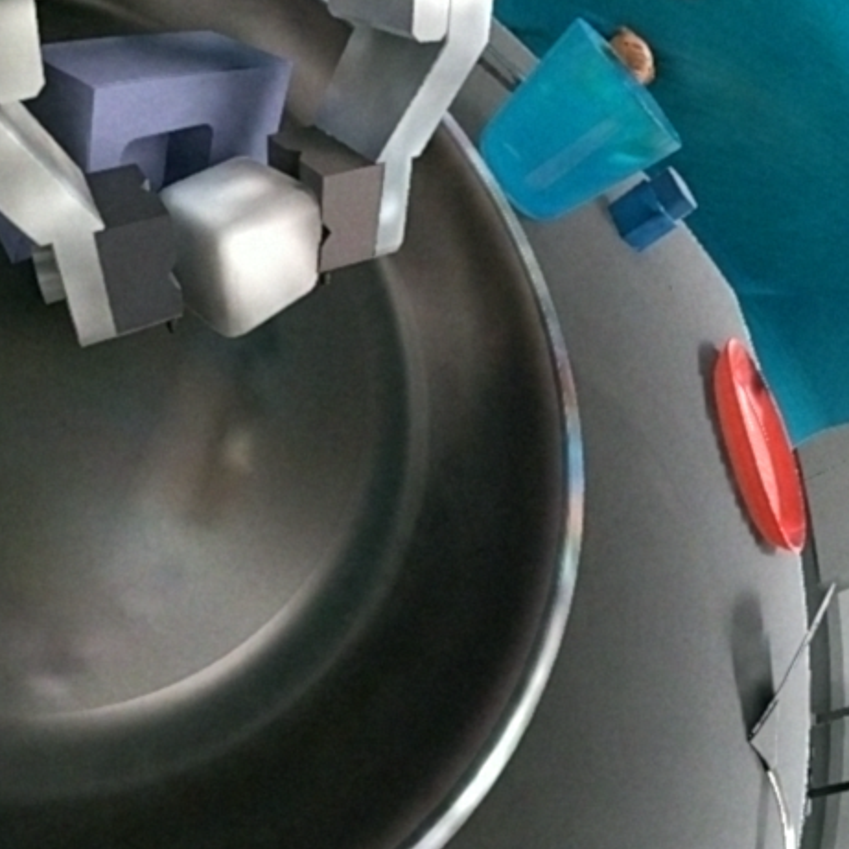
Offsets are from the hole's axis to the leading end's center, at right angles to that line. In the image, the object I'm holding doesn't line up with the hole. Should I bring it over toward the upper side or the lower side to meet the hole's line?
upper
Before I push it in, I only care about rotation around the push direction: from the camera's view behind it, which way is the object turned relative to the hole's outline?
Counterclockwise
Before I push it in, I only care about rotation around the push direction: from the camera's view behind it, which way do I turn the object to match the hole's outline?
Clockwise
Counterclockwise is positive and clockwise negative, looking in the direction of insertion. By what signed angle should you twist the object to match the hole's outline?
-10°
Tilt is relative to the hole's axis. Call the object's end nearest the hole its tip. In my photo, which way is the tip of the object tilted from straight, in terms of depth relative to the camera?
Away from the camera
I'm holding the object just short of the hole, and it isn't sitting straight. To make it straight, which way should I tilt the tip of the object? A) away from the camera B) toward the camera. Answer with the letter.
B
